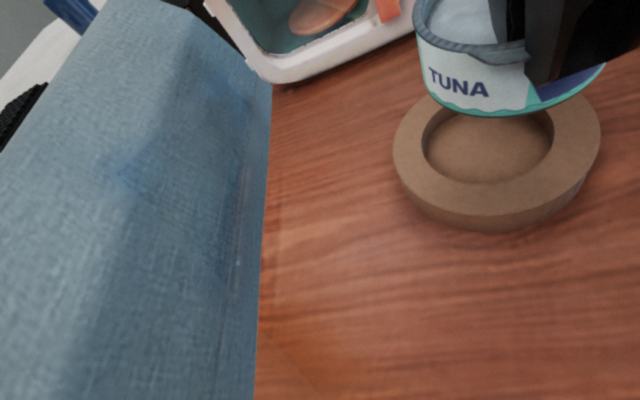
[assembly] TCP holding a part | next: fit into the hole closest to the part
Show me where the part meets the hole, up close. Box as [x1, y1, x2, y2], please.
[350, 0, 640, 290]
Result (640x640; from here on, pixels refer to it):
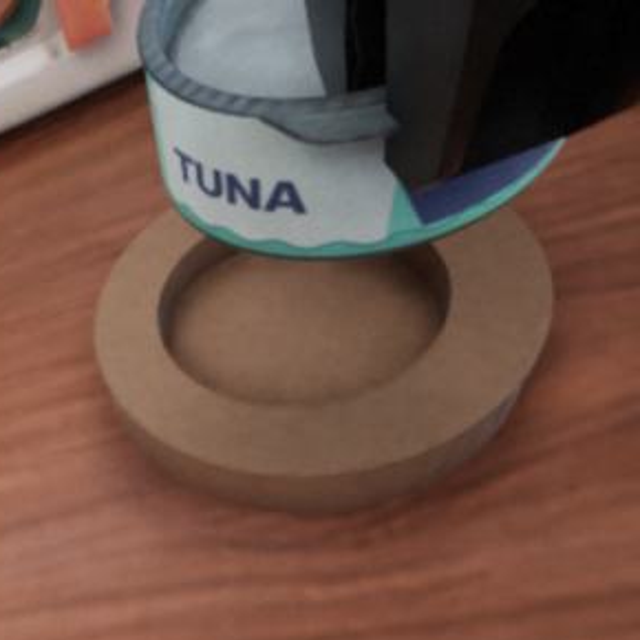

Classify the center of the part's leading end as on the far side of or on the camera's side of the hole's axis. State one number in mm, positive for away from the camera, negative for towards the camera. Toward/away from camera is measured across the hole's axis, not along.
-7.0

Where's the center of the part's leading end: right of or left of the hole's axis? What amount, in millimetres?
8.8 mm right

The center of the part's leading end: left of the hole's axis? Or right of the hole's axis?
Right

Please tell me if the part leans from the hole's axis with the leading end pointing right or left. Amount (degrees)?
0°
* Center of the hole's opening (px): (290, 296)
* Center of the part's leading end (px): (342, 133)
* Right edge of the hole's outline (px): (451, 286)
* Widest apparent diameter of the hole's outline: 296 px
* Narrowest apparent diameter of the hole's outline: 202 px
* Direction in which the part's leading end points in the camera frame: [0.41, 0.47, 0.78]
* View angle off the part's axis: 50°
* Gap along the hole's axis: 56.5 mm
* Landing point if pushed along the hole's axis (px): (328, 315)
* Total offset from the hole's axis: 11.3 mm
